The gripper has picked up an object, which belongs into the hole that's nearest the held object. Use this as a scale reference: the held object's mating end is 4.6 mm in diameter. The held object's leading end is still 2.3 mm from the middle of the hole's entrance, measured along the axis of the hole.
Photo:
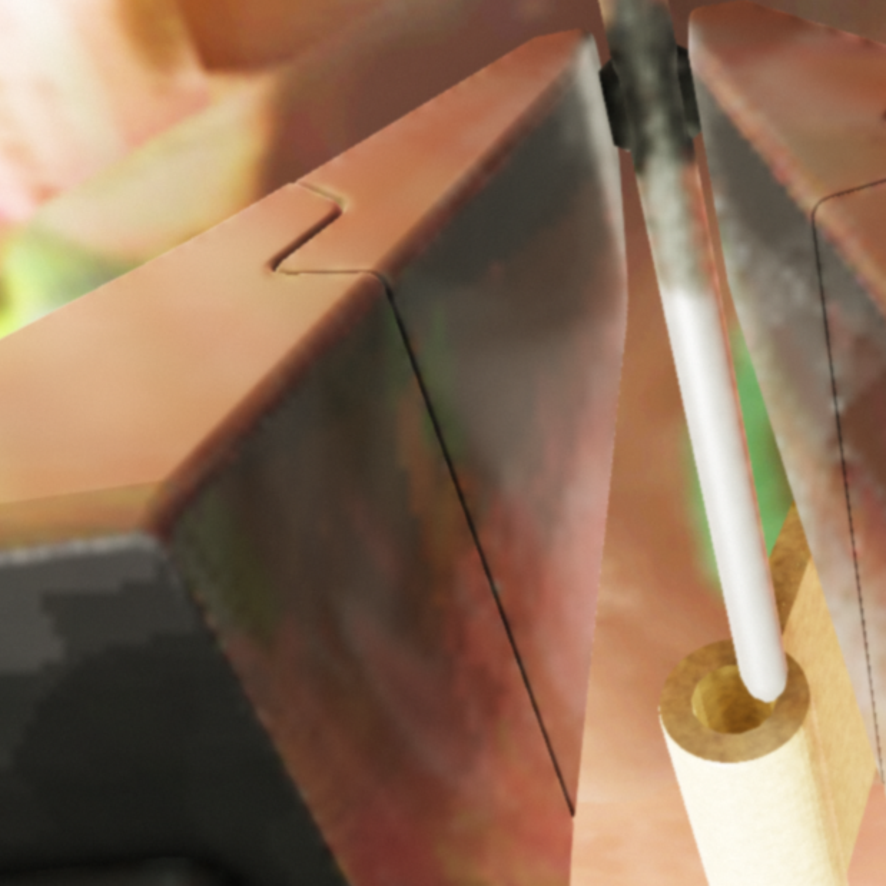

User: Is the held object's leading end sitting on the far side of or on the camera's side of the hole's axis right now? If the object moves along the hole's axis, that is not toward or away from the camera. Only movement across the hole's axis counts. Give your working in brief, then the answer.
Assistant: Leading end at [768, 695], hole at [733, 698]
Gap along the axis ≈ 2.3 mm
Pushed straight in, it lands at [771, 709]
Its miss has a component of 18.2 px towards the camera
Scale that way ≈ 8.41 px/mm
Offset = 18.2 / 8.41 = 2.2 mm
=> camera's side
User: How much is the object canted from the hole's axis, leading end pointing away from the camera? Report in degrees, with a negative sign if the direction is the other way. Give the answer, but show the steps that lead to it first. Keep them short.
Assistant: If it were straight, the object would be seen about 37° from end-on
It's seen about 38° from end-on
Its tail end leans 38 - 37 = 1° away from the camera, so its leading end points towards the camera
=> -1
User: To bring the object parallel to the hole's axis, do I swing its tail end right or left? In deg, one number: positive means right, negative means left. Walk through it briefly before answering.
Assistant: Leading end at [768, 695]
50 mm back along its center line: [690, 290]
If it were straight, that would be at [681, 299]
The difference has a component of 10.4 px right
At about 13.24 px/mm, that's 10.4 / 13.24 = 0.8 mm
Its tail end leans asin(0.8 / 50) = 1° that way, so its leading end points left
=> -1
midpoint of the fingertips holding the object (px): [660, 64]
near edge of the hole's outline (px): [741, 733]
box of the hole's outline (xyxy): [691, 665, 776, 733]
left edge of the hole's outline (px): [692, 707]
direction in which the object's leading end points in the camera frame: [0.21, 0.74, 0.64]
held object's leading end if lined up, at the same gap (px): [730, 685]
